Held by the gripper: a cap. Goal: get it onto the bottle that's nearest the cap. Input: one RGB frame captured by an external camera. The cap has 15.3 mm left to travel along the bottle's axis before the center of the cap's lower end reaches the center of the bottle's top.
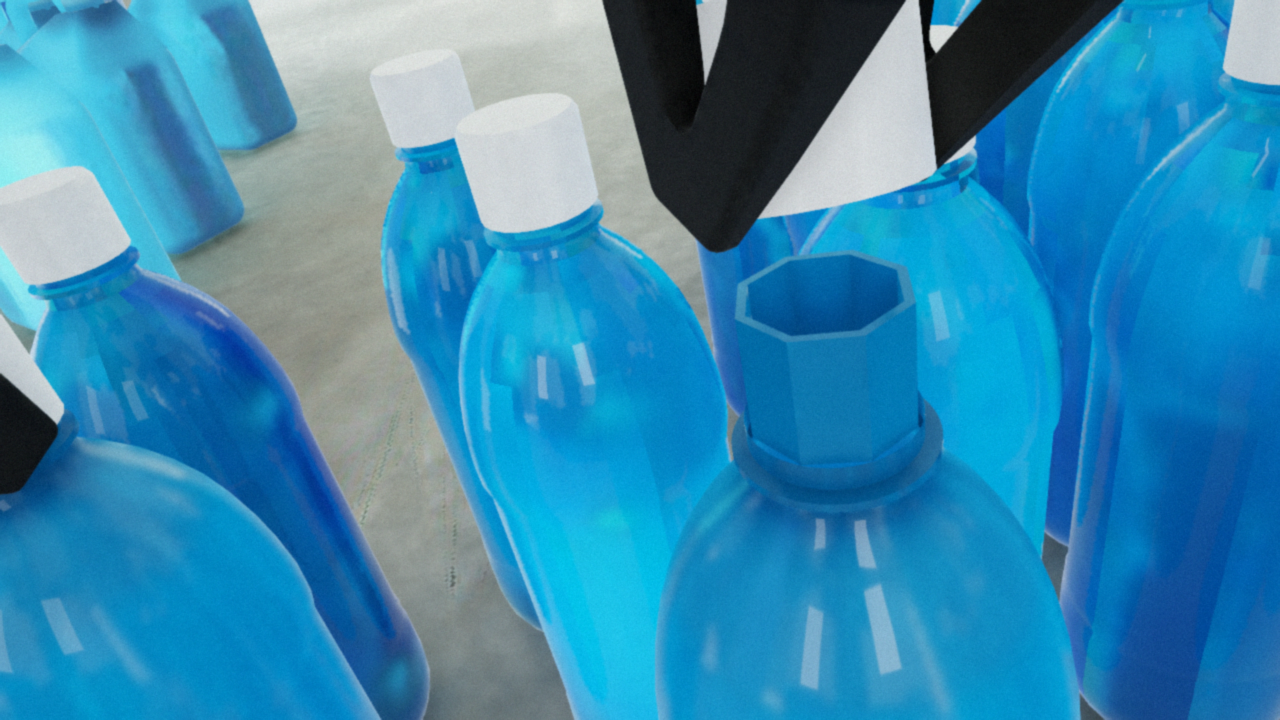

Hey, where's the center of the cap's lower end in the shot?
(810, 190)

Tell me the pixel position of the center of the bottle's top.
(821, 292)

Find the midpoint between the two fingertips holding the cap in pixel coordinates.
(792, 190)

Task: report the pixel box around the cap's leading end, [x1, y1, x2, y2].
[692, 162, 936, 221]

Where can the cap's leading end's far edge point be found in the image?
(810, 173)

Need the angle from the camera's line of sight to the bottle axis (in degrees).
60 degrees

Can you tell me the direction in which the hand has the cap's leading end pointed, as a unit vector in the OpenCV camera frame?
[0.21, 0.93, 0.30]

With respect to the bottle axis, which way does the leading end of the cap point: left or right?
Right

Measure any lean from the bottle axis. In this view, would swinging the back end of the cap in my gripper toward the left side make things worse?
Yes

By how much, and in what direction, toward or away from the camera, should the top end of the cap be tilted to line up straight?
15° toward the camera

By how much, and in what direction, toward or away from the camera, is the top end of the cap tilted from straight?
15° away from the camera

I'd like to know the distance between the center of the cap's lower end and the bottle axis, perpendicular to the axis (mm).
0.4 mm
